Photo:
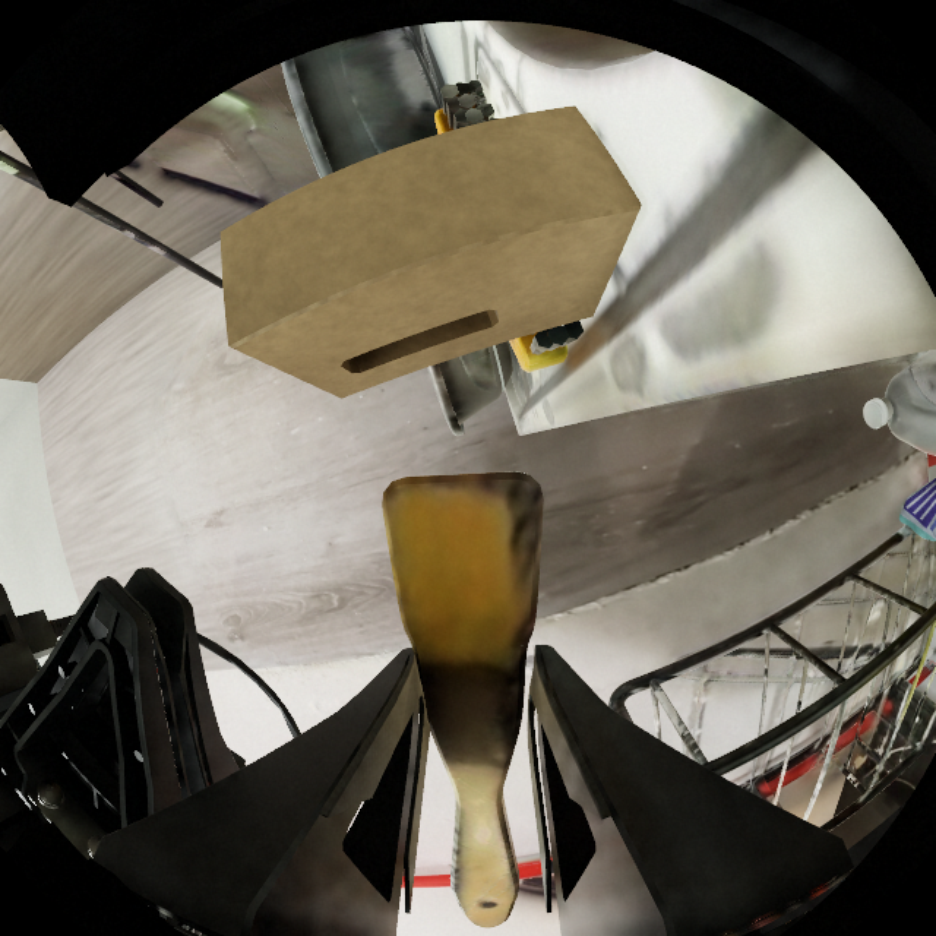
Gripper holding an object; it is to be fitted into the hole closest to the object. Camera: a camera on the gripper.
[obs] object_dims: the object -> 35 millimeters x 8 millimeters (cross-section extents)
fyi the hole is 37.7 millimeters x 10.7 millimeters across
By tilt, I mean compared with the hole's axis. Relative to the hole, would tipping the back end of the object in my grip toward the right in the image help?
Yes

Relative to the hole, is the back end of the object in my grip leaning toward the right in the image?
No

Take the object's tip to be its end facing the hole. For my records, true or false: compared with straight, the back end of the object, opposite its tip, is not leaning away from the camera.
False

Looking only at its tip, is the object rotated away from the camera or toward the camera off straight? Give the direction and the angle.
Toward the camera, 4°

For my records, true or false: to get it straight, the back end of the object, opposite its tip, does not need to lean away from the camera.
True
